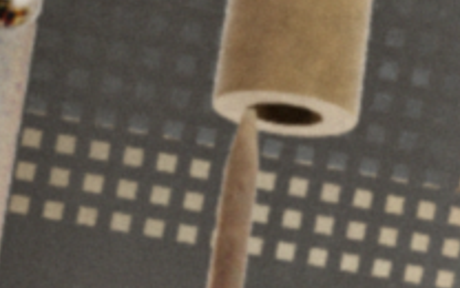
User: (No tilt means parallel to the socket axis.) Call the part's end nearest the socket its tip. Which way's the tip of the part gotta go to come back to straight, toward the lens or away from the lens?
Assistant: Toward
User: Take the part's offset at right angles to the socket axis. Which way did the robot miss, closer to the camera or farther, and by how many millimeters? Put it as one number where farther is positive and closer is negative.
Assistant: -6.6 mm
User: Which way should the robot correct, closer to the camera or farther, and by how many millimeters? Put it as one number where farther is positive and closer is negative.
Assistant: +6.6 mm
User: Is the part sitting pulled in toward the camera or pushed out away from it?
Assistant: Pulled in toward the camera, 6.6 mm.
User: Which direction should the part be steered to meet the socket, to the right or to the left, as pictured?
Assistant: It should be steered to the right.
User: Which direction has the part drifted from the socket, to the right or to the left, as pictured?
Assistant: It has drifted to the left.
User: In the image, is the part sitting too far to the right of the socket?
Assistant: No
